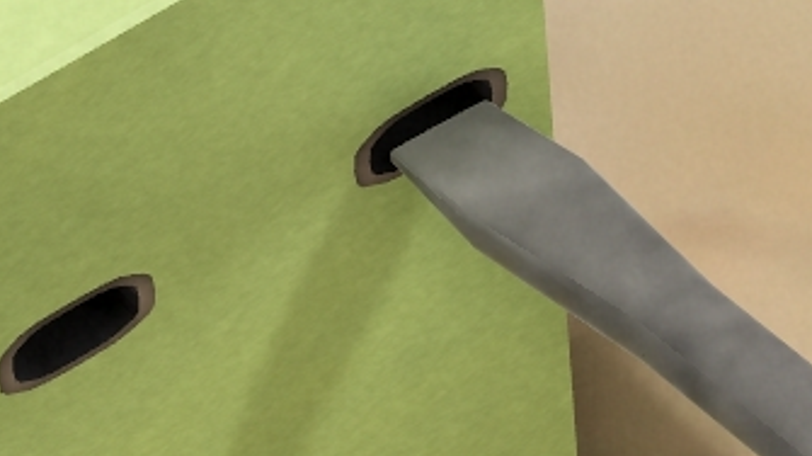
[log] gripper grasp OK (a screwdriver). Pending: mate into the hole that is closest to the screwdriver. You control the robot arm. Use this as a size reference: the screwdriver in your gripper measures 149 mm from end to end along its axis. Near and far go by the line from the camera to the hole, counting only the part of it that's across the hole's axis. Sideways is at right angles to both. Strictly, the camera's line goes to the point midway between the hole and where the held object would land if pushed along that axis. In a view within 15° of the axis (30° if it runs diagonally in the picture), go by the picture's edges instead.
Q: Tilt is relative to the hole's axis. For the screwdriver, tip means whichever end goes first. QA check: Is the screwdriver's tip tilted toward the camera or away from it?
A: The tip is tilted 12° away from the camera.
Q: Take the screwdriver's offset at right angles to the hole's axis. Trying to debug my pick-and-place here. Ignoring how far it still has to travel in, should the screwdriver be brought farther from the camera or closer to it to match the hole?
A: Farther
